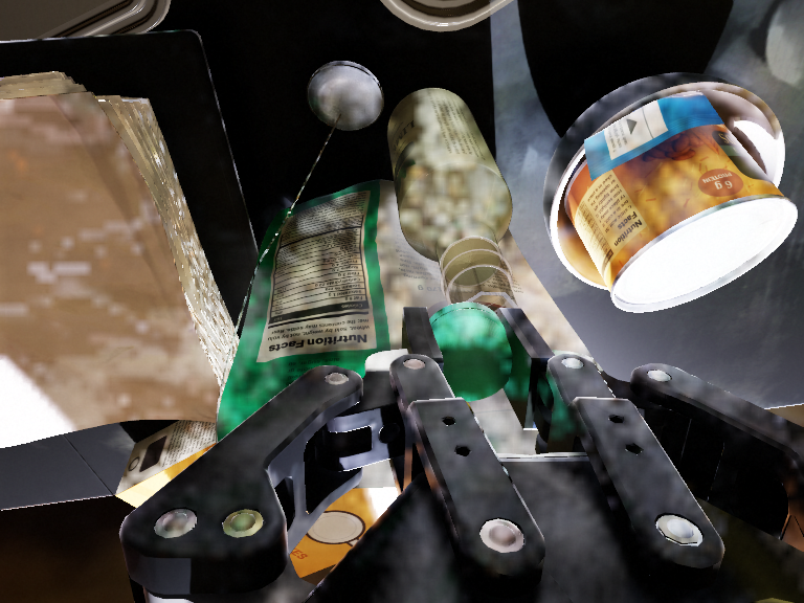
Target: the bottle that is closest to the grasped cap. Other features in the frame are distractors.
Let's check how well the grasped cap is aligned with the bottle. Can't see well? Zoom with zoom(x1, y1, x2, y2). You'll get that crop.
zoom(380, 260, 590, 470)
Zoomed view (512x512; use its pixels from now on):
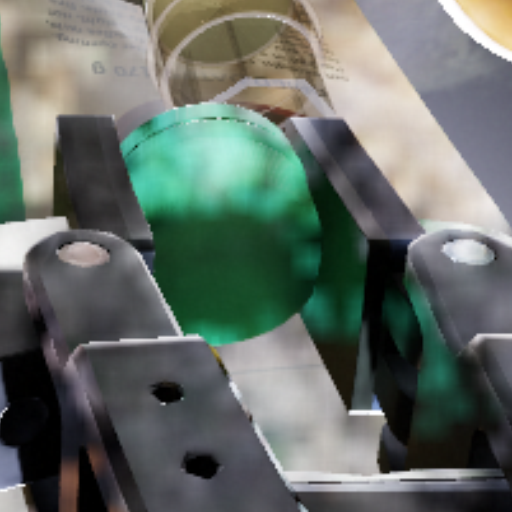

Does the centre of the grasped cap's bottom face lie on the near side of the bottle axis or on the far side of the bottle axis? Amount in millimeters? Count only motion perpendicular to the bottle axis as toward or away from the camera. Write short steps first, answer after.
Leading end at (200, 182), bottle at (260, 135)
Gap along the axis ≈ 9.5 mm
Pushed straight on, it lands at (188, 134)
Its miss has a component of 19.2 px to the near side
Scale that way ≈ 5.5 px/mm
Offset = 19.2 / 5.5 = 3.5 mm
So: 3.5 mm to the near side

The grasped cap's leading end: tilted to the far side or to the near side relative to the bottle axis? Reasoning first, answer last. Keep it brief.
If it were straight, the grasped cap would be seen about 44° from end-on
It's seen about 39° from end-on
Its tail end leans 44 - 39 = 5° to the near side, so its leading end points to the far side
So: far side

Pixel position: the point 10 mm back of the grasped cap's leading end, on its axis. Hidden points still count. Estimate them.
(212, 232)

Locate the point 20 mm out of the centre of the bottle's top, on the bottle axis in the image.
(292, 240)

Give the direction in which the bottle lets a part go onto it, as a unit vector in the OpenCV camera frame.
[-0.08, -0.63, 0.77]

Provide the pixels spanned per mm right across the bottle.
7.5

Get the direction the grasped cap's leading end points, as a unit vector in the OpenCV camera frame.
[-0.06, -0.56, 0.83]

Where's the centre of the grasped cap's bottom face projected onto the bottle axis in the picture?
(274, 183)

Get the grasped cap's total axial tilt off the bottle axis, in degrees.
5
